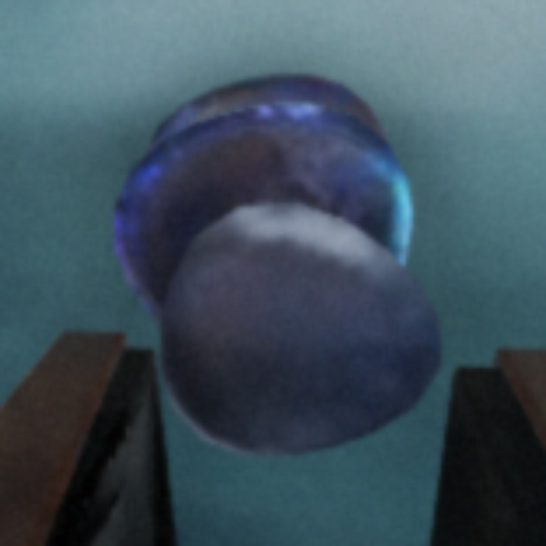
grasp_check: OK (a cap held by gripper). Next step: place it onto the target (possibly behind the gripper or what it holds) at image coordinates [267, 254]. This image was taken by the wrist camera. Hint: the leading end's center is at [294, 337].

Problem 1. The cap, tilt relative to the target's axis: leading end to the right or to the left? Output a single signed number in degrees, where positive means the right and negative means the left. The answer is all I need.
0
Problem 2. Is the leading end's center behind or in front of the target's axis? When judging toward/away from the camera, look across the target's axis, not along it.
Behind
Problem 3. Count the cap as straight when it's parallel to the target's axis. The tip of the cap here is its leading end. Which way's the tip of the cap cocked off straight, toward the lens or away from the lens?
Toward
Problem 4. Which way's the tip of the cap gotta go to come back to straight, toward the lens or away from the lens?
Away
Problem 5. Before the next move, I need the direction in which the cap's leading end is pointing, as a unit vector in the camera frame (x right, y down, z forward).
[-0.01, -0.54, 0.84]
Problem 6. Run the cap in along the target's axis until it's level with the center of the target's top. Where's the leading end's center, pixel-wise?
[292, 300]
